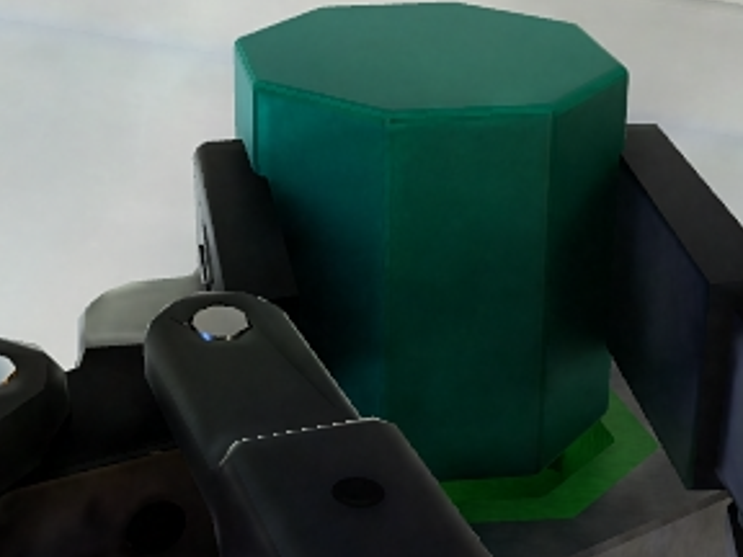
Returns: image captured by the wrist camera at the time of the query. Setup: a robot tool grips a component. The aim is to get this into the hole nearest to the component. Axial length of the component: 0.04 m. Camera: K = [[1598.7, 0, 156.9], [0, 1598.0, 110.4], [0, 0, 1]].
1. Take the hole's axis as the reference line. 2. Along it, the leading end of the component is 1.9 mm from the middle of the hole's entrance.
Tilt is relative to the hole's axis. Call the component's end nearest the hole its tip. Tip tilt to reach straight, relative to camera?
5° toward the camera.
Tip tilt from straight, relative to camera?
5° away from the camera.
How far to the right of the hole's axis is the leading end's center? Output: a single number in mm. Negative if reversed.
+0.1
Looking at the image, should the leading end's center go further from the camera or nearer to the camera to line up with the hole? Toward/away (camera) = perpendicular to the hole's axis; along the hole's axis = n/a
Nearer
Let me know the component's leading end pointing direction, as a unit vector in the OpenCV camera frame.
[0.03, 0.94, 0.34]
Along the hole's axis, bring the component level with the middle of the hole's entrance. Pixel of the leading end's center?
[416, 408]
